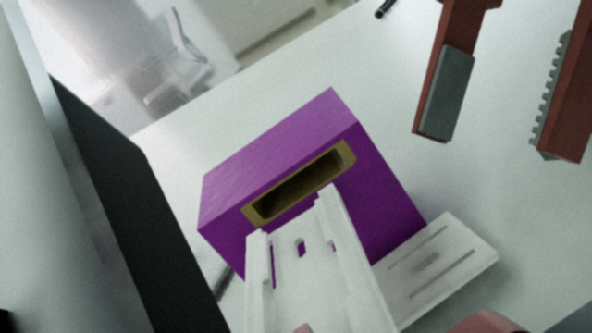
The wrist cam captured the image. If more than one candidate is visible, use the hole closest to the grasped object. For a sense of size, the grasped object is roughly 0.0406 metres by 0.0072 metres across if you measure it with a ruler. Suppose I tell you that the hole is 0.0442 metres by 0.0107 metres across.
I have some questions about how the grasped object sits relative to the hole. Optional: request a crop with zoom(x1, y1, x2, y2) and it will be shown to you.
zoom(130, 23, 440, 333)
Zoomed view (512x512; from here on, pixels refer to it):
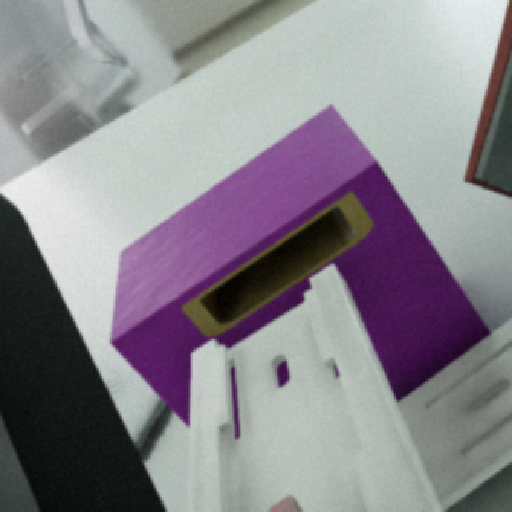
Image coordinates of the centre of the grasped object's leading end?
(268, 318)
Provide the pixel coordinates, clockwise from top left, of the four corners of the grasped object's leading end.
(190, 352), (333, 262), (347, 283), (206, 371)
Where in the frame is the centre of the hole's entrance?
(278, 268)
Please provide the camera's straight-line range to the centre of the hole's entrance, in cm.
21.6 cm
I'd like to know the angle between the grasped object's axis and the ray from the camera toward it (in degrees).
26.0°
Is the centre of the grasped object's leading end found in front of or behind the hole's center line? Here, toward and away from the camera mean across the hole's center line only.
Behind
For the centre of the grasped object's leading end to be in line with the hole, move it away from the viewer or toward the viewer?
Toward
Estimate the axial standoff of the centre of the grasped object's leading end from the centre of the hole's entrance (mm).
22.0 mm
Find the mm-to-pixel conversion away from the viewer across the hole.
3.4
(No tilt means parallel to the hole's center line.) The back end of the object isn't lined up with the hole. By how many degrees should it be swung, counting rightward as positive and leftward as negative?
+1.6°
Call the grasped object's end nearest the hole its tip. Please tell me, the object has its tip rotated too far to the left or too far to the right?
Too far to the right.
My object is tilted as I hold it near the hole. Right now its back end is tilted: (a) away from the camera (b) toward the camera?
b
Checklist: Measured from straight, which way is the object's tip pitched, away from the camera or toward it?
The tip is pitched 3.2° away from the camera.
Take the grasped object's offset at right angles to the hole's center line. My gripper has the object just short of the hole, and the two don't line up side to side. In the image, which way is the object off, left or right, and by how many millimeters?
Left, 5.8 mm
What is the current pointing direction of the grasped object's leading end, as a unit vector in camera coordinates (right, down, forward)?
[-0.08, -0.34, 0.94]
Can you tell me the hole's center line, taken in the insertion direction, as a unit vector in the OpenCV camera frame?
[-0.12, -0.38, 0.91]
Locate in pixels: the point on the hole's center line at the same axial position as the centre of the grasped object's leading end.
(290, 307)
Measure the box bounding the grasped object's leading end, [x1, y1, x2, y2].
[190, 262, 347, 371]
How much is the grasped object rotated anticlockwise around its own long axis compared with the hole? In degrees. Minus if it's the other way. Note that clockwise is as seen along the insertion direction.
-1.5
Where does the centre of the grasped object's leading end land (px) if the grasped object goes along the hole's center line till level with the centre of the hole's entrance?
(258, 278)
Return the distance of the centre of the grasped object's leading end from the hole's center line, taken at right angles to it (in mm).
6.0 mm
